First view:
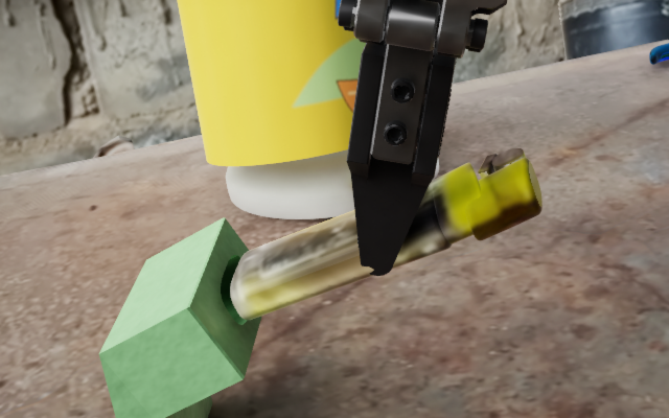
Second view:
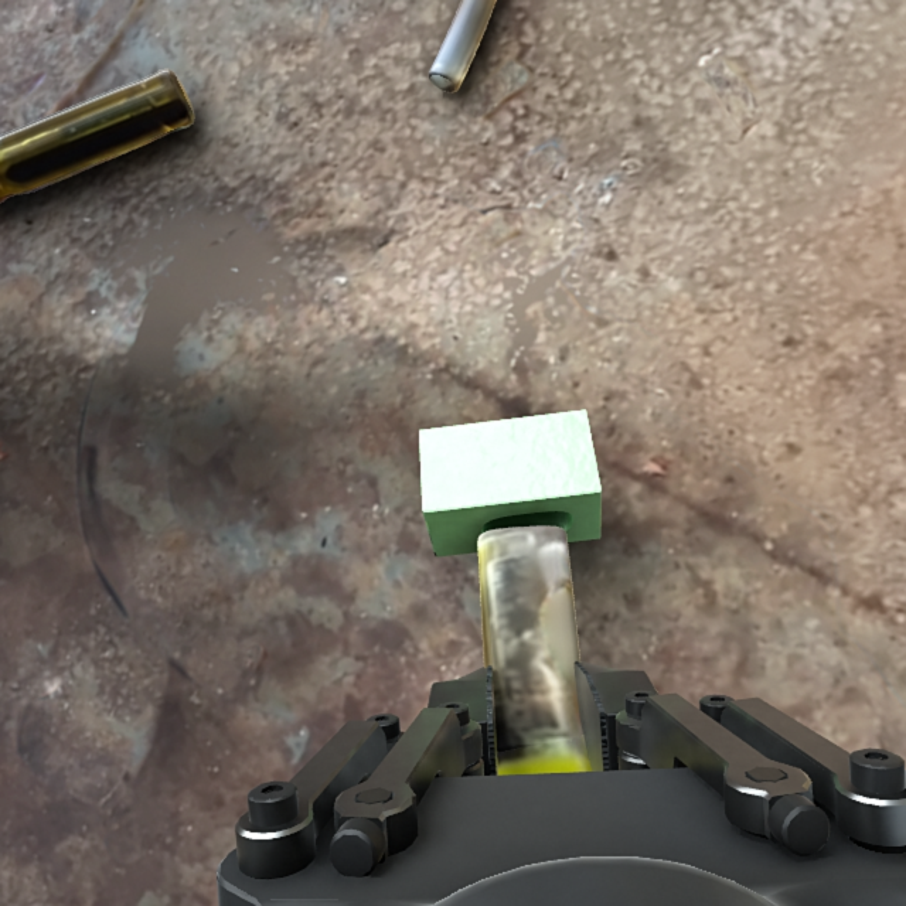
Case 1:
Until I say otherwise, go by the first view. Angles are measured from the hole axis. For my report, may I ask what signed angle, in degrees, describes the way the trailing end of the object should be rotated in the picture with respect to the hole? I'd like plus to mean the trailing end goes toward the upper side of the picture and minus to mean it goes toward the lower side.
+6°
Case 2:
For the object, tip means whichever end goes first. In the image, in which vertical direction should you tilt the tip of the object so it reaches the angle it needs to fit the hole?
Down
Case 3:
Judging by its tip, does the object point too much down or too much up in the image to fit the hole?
up
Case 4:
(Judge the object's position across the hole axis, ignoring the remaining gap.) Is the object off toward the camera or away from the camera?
toward the camera
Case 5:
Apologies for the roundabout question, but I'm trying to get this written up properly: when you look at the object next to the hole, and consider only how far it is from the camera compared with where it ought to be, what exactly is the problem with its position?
It's too close to the camera
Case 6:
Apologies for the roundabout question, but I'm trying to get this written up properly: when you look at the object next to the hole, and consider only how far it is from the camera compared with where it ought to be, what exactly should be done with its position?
Move it farther from the camera
